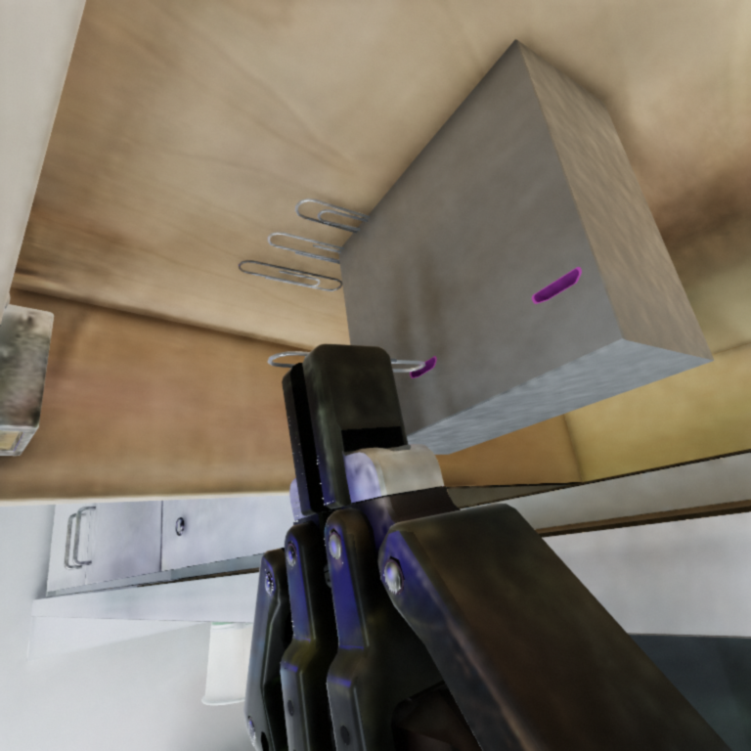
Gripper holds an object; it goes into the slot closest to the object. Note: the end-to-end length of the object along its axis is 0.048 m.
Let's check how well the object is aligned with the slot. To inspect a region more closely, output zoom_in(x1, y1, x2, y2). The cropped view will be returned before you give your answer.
zoom_in(370, 330, 470, 430)
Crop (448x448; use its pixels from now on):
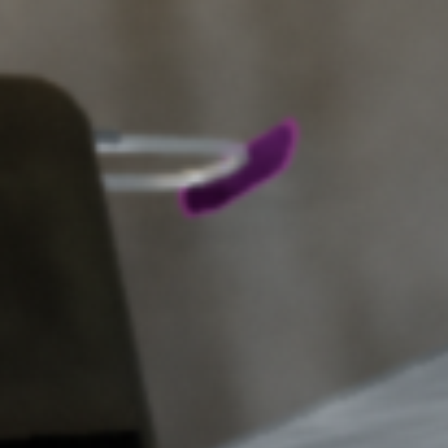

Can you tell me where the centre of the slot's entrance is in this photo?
(237, 174)

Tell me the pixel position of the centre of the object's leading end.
(232, 168)

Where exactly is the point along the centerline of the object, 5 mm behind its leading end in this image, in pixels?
(174, 165)

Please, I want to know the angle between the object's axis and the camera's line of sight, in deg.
50°

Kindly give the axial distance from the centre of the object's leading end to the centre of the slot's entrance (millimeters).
1 mm

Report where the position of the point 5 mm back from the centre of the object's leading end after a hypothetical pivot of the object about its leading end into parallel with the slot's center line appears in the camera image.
(173, 161)

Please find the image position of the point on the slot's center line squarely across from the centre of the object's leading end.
(228, 173)

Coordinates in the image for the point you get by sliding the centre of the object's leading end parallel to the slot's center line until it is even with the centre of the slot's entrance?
(242, 169)

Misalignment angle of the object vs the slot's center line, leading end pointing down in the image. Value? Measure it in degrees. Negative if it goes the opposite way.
-3

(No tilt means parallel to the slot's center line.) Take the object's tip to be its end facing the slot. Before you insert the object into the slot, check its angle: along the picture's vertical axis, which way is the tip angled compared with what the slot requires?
Up

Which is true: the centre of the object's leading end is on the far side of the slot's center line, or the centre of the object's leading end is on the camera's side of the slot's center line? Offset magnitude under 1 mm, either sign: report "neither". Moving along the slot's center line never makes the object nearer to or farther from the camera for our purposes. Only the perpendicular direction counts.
neither

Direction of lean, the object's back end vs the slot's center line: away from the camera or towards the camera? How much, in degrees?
towards, 1°

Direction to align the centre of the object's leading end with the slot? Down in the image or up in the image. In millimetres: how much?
0 mm

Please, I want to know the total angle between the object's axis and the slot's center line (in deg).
4°
